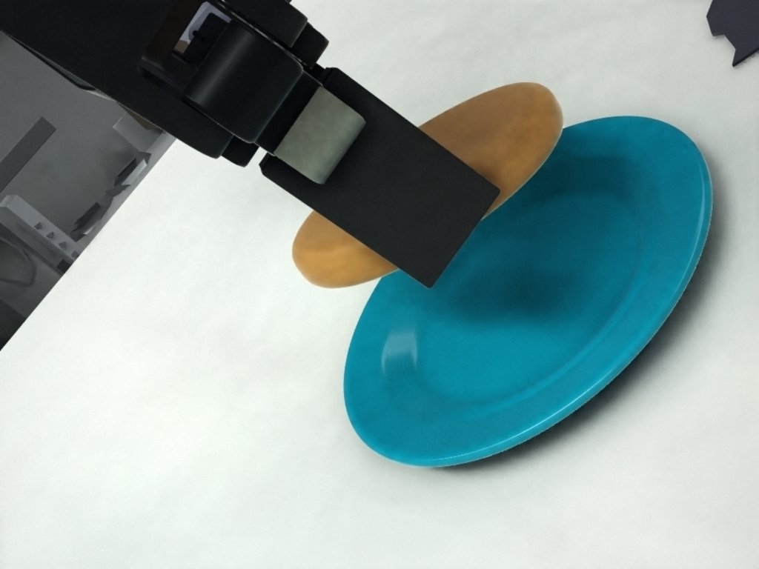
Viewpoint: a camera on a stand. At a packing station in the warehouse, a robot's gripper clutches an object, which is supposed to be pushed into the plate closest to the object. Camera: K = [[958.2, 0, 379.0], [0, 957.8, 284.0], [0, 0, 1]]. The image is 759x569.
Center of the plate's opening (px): [505, 275]
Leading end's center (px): [435, 201]
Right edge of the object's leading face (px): [558, 117]
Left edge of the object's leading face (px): [314, 283]
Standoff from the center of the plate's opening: 26.2 mm
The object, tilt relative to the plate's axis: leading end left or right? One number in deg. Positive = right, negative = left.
-10
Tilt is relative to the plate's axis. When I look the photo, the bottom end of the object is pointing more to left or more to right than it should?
left
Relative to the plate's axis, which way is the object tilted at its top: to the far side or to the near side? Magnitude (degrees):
Far side, 10 degrees
